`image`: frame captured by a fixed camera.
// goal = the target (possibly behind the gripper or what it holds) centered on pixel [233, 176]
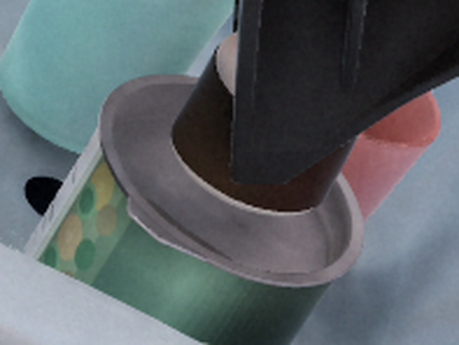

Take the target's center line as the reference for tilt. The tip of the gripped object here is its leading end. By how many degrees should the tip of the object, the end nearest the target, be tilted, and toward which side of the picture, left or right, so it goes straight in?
2° to the left
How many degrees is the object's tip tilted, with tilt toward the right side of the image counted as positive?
2°
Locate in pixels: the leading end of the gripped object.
(241, 176)
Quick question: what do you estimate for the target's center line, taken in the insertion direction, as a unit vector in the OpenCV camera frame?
[-0.45, 0.70, 0.56]
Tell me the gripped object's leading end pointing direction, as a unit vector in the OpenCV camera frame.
[-0.41, 0.71, 0.57]
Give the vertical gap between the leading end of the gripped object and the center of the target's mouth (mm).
1 mm
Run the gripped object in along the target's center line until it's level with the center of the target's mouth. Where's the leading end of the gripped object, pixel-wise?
(239, 179)
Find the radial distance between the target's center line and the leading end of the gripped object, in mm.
2 mm
